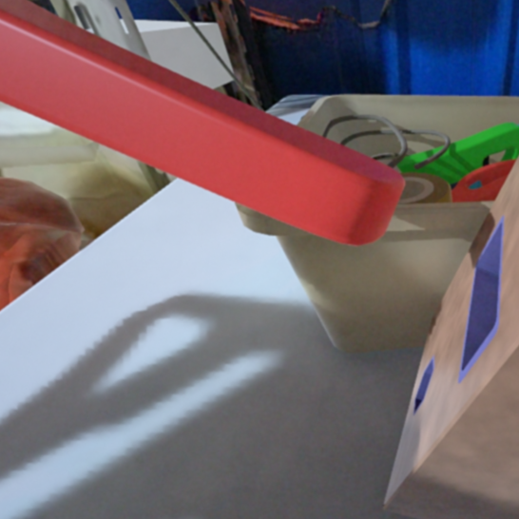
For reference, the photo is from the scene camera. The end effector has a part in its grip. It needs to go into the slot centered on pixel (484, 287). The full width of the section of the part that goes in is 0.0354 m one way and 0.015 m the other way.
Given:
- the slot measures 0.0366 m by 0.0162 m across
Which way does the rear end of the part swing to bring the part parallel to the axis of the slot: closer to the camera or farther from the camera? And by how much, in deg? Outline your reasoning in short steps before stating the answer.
If it were straight, the part would be seen about 95° from end-on
It's seen about 93° from end-on
Its rear end leans 95 - 93 = 2° closer to the camera, so its leading end points farther from the camera
Final answer: farther, 2°

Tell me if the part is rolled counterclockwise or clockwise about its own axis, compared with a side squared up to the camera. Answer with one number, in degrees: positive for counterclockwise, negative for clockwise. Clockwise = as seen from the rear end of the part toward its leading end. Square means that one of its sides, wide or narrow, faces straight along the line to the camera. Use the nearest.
-13

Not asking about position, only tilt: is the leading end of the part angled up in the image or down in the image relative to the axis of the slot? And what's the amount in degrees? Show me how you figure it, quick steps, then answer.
Leading end at (394, 210)
50 mm back along its center line: (178, 115)
If it were straight, that would be at (180, 120)
The difference has a component of 3.4 px up in the image
At about 4.53 px/mm, that's 3.4 / 4.53 = 0.8 mm
Its rear end leans asin(0.8 / 50) = 1° that way, so its leading end points down in the image
Final answer: down, 1°

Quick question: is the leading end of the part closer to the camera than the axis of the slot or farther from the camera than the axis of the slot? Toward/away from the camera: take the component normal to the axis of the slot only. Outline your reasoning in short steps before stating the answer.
Leading end at (394, 210), slot at (484, 287)
Gap along the axis ≈ 25.8 mm
Pushed straight in, it lands at (488, 250)
Its miss has a component of 10.4 px farther from the camera
Scale that way ≈ 0.85 px/mm
Offset = 10.4 / 0.85 = 12.2 mm
Final answer: farther

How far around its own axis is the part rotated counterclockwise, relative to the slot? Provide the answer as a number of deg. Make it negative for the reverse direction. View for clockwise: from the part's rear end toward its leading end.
+20
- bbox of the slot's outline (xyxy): [460, 220, 502, 373]
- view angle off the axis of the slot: 77°
